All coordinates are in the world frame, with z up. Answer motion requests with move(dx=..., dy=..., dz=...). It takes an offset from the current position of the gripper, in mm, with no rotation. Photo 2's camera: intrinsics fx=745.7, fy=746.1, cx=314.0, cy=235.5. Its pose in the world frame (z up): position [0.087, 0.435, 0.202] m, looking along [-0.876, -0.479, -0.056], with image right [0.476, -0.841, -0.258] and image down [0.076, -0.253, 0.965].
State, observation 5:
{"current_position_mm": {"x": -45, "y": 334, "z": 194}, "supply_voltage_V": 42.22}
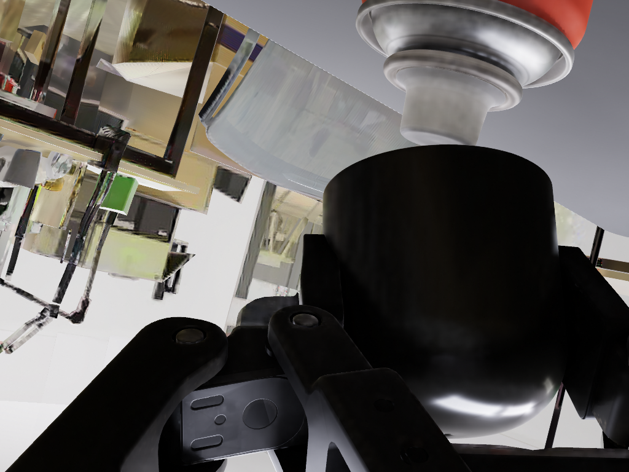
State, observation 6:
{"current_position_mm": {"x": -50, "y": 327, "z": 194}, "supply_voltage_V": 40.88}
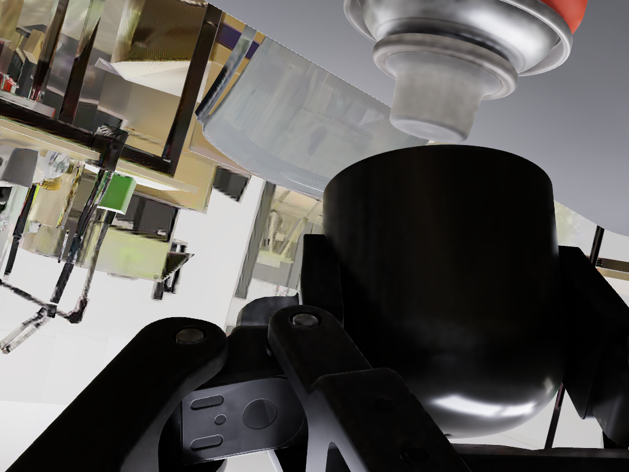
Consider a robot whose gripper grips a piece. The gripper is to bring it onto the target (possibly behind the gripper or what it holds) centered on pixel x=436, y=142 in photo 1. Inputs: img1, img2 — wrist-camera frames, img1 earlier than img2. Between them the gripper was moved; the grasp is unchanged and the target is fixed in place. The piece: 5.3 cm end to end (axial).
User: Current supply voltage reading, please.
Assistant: 40.88 V
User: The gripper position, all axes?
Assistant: {"x": -50, "y": 327, "z": 194}
